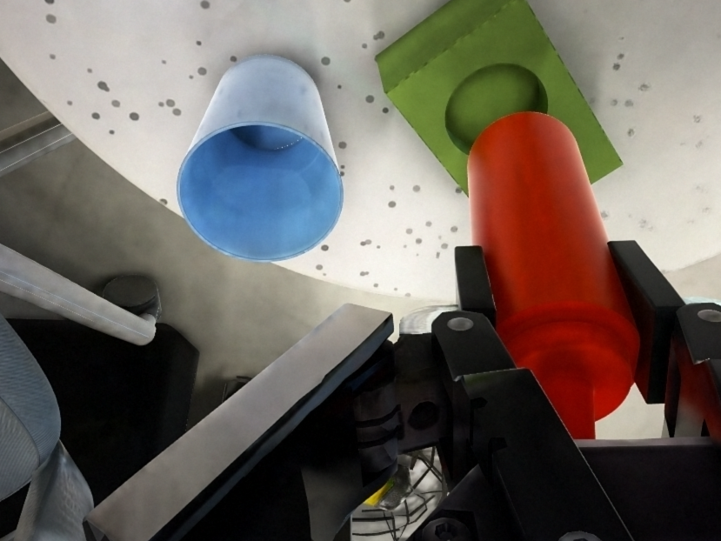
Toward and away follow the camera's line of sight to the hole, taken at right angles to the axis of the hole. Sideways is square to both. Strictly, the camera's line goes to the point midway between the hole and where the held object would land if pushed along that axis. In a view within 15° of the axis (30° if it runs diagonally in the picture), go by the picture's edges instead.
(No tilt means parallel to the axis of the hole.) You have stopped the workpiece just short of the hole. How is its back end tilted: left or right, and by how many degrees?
Left, 4°
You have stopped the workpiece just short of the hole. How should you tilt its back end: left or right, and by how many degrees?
Right, 4°
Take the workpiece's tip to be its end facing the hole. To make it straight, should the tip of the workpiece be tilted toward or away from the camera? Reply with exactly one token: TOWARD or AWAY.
TOWARD
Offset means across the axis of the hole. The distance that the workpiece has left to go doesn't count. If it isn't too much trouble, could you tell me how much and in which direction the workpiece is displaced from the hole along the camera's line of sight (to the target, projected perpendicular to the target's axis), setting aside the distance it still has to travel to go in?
2.9 mm away from the camera
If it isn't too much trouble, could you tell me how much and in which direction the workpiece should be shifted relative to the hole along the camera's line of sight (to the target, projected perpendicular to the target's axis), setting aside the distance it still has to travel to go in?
2.9 mm toward the camera
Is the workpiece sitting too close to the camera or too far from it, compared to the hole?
Too far
